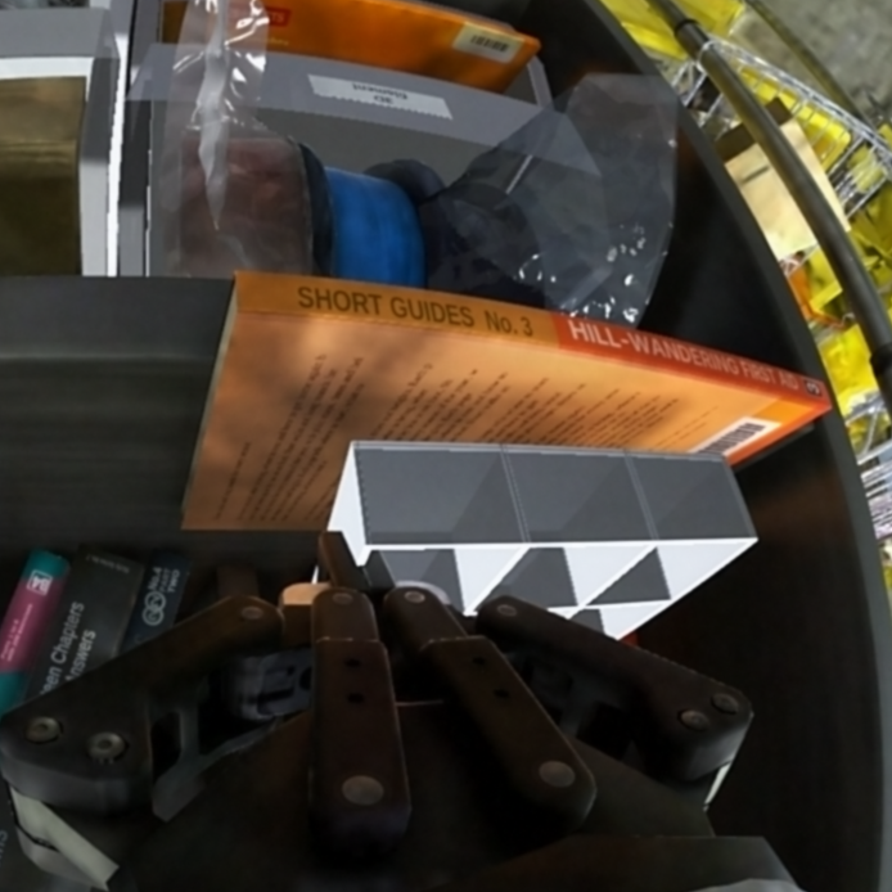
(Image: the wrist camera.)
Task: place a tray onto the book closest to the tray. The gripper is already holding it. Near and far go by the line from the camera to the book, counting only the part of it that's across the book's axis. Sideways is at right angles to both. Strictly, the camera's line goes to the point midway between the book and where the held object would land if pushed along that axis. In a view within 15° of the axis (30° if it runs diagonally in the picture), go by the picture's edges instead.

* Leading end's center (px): (507, 527)
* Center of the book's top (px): (514, 468)
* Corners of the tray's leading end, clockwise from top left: (350, 439), (724, 453), (594, 578), (310, 586)
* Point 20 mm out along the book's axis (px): (525, 525)
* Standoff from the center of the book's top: 22.0 mm
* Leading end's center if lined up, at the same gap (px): (526, 530)
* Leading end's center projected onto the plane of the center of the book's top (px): (495, 462)

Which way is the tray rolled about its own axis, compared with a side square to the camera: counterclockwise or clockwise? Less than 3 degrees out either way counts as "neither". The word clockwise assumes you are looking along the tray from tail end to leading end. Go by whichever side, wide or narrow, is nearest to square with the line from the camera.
Clockwise

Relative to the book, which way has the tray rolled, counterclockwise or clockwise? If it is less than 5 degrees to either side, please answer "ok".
Counterclockwise

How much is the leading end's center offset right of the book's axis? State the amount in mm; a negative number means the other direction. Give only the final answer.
-5.8

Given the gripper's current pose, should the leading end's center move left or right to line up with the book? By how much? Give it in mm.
Right, 5.8 mm

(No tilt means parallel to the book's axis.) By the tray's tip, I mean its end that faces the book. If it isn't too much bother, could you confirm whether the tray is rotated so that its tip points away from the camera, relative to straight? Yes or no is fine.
Yes

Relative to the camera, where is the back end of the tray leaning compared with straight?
Toward the camera

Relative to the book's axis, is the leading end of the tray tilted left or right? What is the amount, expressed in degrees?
Left, 2 degrees

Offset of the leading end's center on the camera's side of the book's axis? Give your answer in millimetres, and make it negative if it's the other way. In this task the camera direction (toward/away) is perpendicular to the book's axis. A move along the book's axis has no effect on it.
9.4
